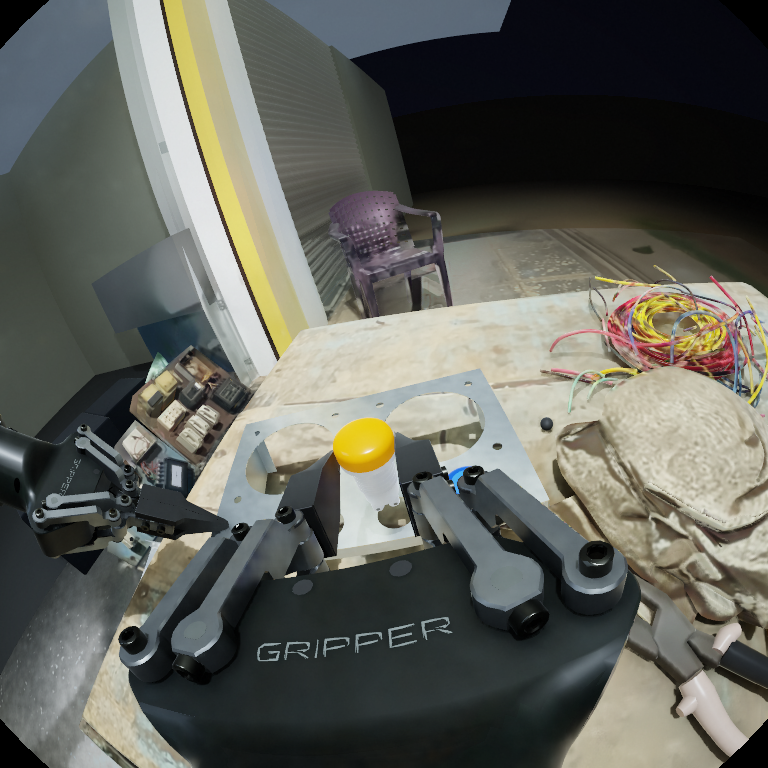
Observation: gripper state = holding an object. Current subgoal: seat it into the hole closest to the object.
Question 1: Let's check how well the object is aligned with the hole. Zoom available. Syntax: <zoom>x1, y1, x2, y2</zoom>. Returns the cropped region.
<zoom>350, 420, 480, 550</zoom>
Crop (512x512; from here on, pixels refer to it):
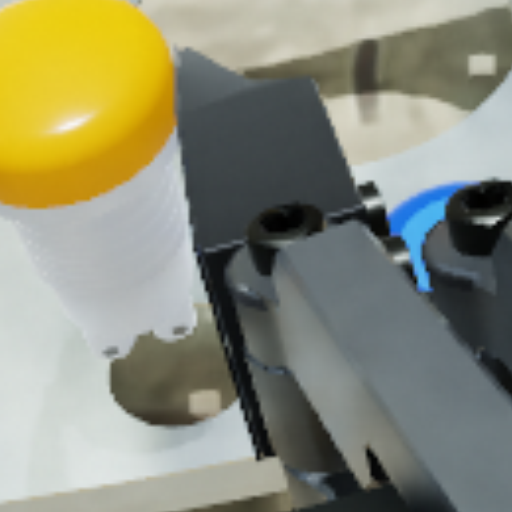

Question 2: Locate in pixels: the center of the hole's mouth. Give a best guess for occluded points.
(181, 363)

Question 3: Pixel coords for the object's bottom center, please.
(140, 320)

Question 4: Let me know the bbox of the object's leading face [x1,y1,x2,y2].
[82, 272, 200, 368]

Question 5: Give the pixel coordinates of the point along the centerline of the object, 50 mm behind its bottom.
(40, 57)

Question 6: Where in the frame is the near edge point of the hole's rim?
(205, 421)

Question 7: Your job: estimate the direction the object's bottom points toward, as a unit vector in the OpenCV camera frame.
[0.22, 0.79, 0.57]

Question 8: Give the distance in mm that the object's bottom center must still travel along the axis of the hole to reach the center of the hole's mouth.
14 mm

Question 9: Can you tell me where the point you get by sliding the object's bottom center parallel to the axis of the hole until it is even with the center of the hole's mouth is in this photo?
(162, 375)

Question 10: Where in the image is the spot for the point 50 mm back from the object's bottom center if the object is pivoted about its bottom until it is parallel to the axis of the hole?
(34, 53)

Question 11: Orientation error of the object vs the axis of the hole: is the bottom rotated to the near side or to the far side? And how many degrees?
Far side, 1.1°

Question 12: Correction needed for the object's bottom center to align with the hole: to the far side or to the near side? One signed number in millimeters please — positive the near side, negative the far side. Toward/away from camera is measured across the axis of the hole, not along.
-1
